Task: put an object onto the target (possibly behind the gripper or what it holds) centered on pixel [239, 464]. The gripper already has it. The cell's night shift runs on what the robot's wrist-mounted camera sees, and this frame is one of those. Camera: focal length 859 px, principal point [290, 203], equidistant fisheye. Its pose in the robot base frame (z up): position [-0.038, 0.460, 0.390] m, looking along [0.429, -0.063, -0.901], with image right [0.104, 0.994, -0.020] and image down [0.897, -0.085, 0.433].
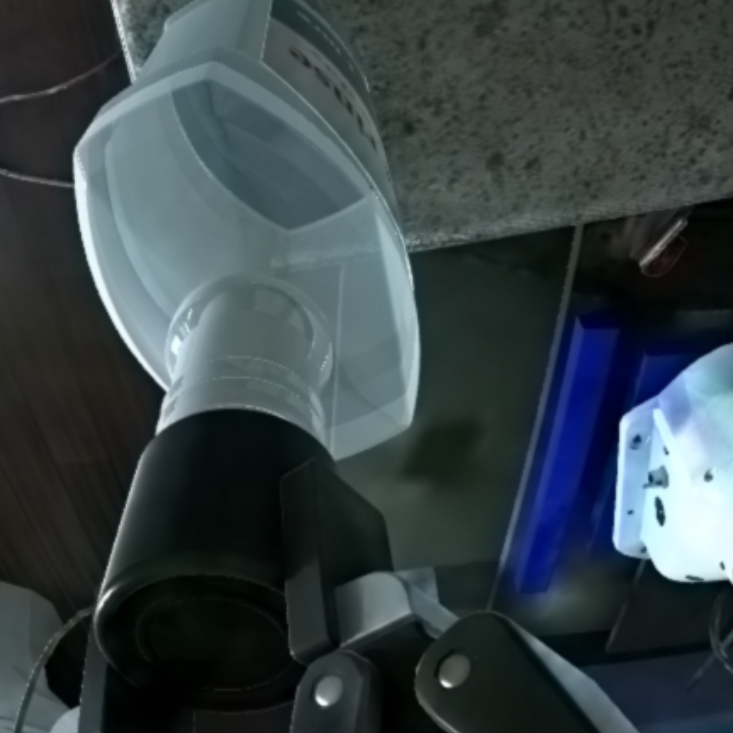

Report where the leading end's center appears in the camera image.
[239, 490]
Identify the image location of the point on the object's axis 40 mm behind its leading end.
[216, 645]
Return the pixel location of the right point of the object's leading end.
[343, 501]
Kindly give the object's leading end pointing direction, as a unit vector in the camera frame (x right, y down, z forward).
[0.04, -0.37, 0.93]
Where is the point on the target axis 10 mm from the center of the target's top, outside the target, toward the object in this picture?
[235, 498]
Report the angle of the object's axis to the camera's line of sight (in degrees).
41°
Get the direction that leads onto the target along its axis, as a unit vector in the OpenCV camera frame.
[0.02, -0.43, 0.90]
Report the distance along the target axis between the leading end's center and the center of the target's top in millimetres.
9.3 mm
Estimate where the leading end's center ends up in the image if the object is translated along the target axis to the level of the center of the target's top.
[242, 459]
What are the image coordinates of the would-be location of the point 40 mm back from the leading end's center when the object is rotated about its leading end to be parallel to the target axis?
[223, 655]
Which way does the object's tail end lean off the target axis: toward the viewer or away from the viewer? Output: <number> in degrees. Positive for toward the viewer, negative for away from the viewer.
4
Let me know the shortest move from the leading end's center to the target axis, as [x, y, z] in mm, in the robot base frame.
[1.5, -0.8, 0.0]
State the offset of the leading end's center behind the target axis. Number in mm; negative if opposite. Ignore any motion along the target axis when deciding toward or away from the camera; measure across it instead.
-1.6
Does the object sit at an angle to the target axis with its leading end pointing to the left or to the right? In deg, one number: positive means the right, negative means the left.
2
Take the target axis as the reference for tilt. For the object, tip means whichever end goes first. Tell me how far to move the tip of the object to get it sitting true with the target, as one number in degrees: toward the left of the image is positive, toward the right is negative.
2°
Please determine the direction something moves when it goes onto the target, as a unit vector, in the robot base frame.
[0.00, 0.00, -1.00]
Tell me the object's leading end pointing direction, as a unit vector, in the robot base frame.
[0.07, 0.02, -1.00]
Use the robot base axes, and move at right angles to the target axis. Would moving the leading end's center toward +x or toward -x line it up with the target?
+x
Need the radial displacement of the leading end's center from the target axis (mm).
1.7 mm
